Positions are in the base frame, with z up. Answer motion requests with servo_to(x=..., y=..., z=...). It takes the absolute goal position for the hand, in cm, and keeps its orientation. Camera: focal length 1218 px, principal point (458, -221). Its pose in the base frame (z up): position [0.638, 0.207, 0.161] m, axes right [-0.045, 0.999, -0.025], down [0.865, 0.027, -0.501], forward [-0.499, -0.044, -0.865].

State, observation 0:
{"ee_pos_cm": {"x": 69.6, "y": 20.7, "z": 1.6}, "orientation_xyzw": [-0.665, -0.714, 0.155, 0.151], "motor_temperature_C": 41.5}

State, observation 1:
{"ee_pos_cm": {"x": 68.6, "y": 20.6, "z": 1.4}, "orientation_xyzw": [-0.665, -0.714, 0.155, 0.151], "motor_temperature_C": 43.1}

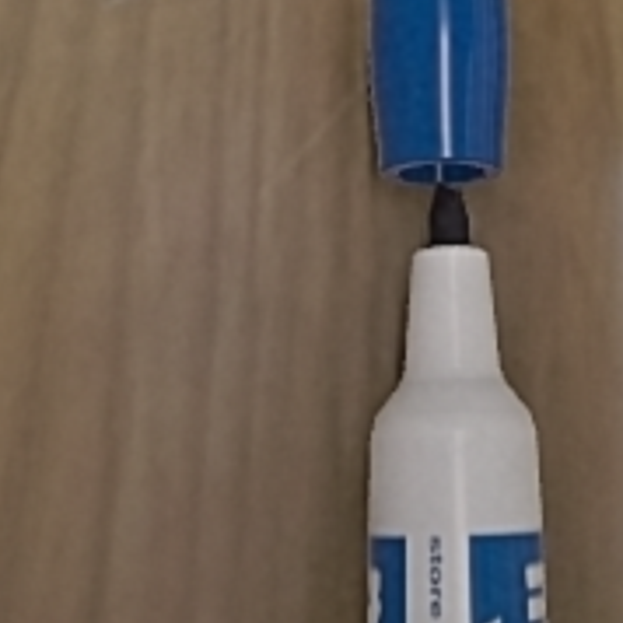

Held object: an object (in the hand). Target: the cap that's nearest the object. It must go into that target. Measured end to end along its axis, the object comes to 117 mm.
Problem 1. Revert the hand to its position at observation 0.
servo_to(x=69.6, y=20.7, z=1.6)
